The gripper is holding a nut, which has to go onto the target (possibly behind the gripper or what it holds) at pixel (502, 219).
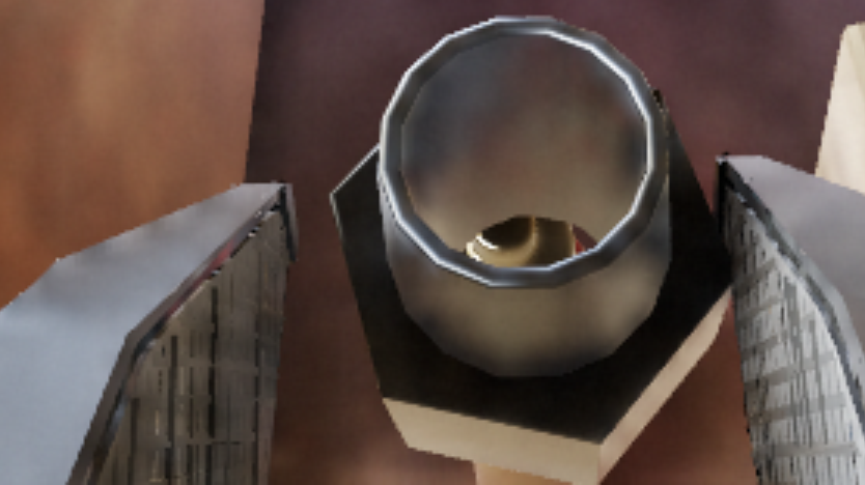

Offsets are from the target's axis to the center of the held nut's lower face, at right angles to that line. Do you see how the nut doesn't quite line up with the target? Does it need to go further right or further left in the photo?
It needs to go further left.
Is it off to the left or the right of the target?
right
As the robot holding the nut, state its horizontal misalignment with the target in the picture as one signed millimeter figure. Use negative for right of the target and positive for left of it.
-1.7 mm
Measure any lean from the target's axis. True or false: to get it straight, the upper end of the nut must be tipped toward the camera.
False
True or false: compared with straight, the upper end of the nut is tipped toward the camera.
True
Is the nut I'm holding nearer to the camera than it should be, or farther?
It's nearer than it should be.
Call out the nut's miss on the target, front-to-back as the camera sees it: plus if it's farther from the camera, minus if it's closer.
-8.9 mm
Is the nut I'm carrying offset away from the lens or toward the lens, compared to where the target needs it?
It's offset toward the lens.
